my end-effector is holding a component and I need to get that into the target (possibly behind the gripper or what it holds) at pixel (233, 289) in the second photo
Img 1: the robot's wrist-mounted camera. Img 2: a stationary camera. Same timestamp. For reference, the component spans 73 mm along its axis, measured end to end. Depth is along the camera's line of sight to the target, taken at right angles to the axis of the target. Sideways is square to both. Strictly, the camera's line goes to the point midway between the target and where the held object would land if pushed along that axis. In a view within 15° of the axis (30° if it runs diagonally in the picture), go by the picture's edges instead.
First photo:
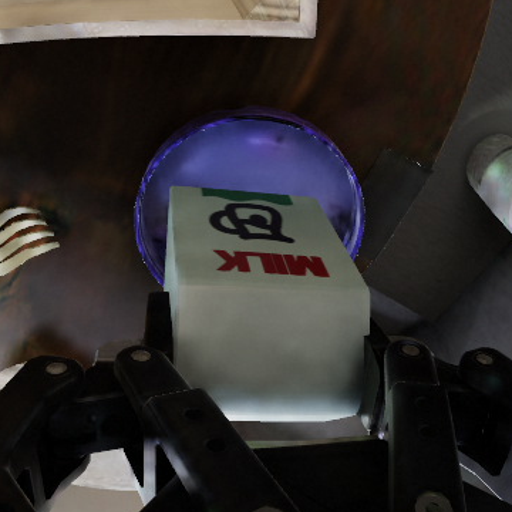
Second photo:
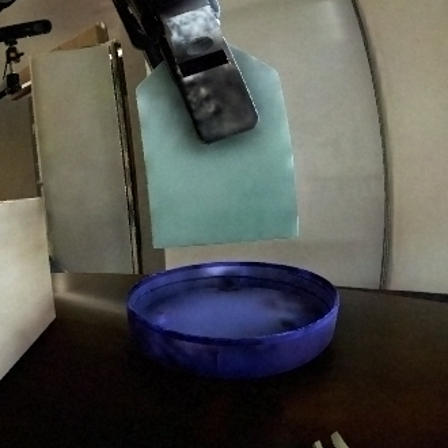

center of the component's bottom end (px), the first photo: (236, 253)
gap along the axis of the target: 25.7 mm
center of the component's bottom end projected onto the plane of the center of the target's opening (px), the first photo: (233, 217)
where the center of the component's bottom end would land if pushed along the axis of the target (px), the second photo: (223, 296)
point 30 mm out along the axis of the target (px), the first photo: (257, 272)
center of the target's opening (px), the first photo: (251, 228)
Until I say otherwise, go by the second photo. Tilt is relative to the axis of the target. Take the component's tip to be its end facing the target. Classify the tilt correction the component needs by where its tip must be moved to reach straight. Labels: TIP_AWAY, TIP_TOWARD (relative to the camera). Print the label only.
TIP_AWAY
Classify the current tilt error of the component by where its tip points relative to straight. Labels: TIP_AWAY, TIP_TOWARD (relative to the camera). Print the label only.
TIP_TOWARD
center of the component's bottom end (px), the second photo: (223, 235)
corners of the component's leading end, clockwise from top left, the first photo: (170, 184), (319, 196), (291, 312), (159, 305)
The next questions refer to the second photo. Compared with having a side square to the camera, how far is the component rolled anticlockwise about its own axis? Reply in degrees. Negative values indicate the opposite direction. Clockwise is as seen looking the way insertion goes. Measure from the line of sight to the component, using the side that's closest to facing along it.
2
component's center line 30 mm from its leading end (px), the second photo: (216, 159)
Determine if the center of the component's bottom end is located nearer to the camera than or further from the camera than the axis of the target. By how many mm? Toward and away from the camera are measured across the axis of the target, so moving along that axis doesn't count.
nearer, 8.2 mm
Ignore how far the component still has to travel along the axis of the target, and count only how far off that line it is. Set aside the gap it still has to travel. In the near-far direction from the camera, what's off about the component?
It's too near the camera.
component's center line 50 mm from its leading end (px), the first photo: (256, 346)
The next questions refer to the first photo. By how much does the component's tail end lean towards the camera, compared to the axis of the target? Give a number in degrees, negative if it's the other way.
1
